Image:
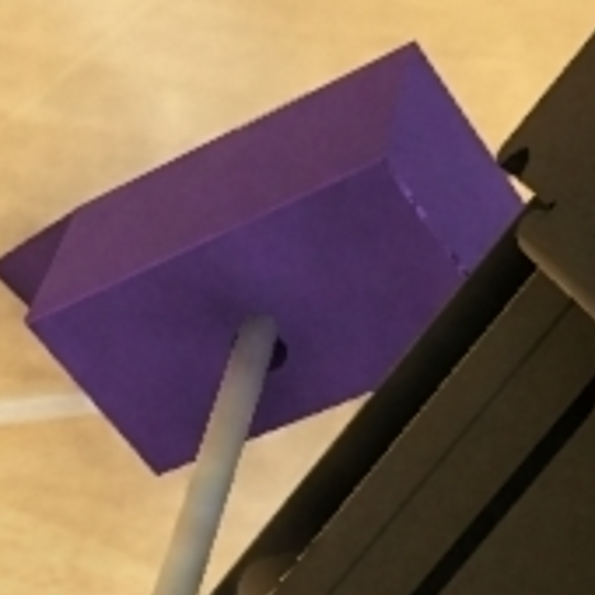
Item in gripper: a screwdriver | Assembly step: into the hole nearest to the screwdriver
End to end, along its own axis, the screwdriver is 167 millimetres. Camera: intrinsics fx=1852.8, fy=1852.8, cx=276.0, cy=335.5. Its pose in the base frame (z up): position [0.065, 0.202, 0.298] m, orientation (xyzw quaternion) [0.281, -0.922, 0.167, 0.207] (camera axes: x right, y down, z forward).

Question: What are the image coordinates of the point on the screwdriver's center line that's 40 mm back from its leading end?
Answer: (193, 543)
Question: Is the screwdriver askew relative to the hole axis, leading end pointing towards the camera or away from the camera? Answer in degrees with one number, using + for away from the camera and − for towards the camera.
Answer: 1
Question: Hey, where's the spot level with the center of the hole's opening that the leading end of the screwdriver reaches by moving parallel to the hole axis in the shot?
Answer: (266, 309)
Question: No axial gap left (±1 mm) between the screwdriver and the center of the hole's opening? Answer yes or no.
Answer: no
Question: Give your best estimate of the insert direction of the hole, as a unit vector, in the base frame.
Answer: [0.00, -0.90, -0.45]
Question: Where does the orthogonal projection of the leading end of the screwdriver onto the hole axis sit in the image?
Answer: (254, 364)
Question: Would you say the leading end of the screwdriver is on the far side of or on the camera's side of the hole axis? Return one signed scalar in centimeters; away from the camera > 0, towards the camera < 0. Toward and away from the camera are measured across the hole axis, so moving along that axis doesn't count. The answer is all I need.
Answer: -0.7
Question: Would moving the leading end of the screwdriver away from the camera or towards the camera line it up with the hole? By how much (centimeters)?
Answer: away, 0.7 cm
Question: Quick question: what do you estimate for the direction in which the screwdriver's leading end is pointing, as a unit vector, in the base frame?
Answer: [-0.01, -0.88, -0.47]
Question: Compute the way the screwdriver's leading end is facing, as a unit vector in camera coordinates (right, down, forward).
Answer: [0.18, -0.60, 0.78]
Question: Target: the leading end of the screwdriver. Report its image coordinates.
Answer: (261, 324)
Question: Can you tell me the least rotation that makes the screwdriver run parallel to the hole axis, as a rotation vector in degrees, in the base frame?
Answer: [-1, 0, 0]
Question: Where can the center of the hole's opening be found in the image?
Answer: (259, 350)
